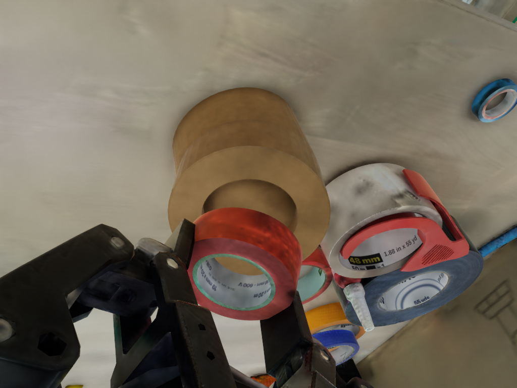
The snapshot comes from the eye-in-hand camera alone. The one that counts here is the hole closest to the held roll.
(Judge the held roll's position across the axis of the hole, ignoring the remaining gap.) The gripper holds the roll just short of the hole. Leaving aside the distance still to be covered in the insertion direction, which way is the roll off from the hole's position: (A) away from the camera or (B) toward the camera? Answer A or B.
B

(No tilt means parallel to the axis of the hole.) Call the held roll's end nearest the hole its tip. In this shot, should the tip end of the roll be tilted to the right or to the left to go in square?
It should be tilted to the left.

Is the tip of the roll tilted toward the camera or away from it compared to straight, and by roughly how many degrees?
Toward the camera, 5°

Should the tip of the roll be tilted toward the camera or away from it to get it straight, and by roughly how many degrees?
Away from the camera, 5°

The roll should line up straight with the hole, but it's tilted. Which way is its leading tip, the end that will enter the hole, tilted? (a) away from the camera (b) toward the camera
b

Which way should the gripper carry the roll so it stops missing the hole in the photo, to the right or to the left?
It should carry it to the right.
